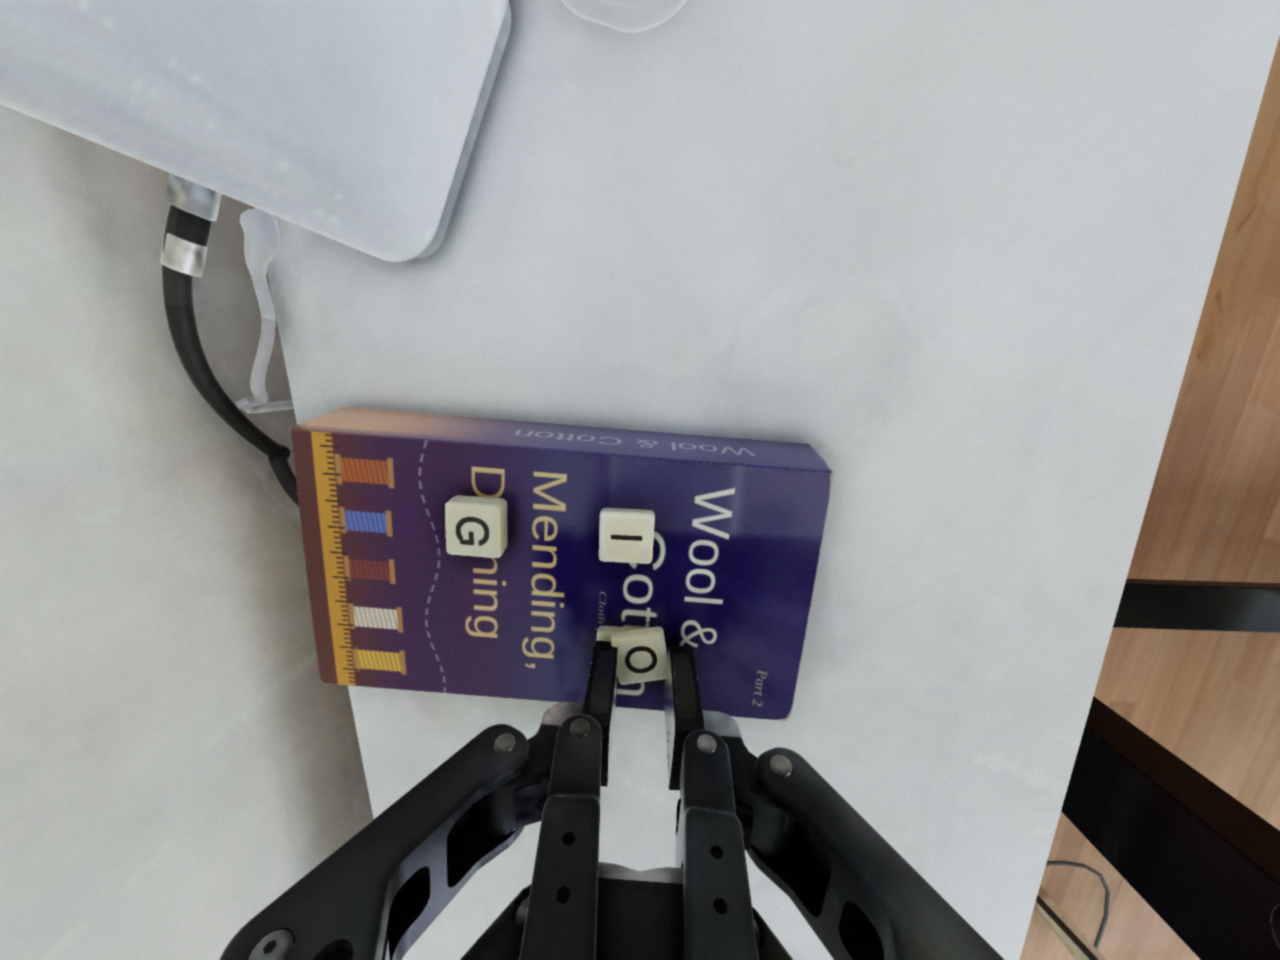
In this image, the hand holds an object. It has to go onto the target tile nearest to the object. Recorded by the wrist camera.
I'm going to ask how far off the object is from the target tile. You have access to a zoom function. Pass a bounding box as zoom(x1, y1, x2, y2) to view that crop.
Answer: zoom(570, 570, 720, 720)
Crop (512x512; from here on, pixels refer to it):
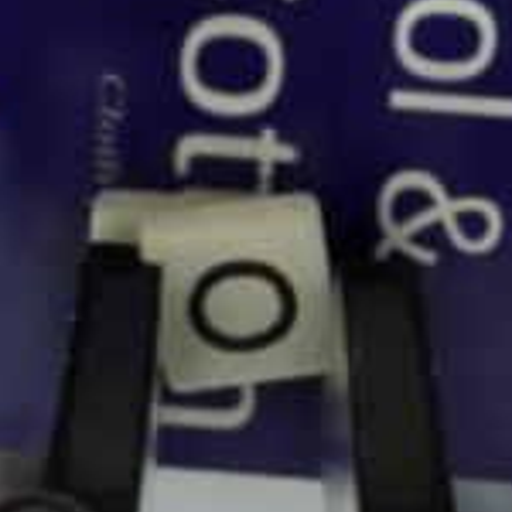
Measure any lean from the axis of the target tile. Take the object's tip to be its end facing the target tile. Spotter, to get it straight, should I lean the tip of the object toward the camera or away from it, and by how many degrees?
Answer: Toward the camera, 3°
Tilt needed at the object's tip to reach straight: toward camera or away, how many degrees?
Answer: Toward, 3°
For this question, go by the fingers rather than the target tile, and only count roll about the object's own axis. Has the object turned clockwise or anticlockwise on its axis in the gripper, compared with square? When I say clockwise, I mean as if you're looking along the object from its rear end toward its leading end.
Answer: Anticlockwise
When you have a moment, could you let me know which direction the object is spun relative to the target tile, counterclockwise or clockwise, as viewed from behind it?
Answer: Counterclockwise
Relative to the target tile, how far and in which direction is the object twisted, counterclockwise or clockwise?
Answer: It's twisted 14° counterclockwise.
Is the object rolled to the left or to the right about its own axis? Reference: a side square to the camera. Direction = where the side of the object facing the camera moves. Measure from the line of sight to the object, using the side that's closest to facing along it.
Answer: Left
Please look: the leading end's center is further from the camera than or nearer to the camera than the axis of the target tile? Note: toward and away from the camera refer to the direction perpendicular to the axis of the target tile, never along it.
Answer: Nearer
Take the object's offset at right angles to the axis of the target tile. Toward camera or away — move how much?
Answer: 3.4 mm away from the camera.
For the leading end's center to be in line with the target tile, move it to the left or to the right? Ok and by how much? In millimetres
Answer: Left, 7.4 mm
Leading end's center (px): x=241, y=282
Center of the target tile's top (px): x=173, y=293
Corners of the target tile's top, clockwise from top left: x=90, y=208, x=268, y=222, x=254, y=375, x=82, y=361
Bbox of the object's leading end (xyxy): [139, 188, 342, 373]
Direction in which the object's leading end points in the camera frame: [0.01, -0.18, 0.98]
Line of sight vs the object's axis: 32 degrees
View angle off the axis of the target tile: 36 degrees
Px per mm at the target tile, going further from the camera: 7.9
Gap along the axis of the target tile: 1.9 mm
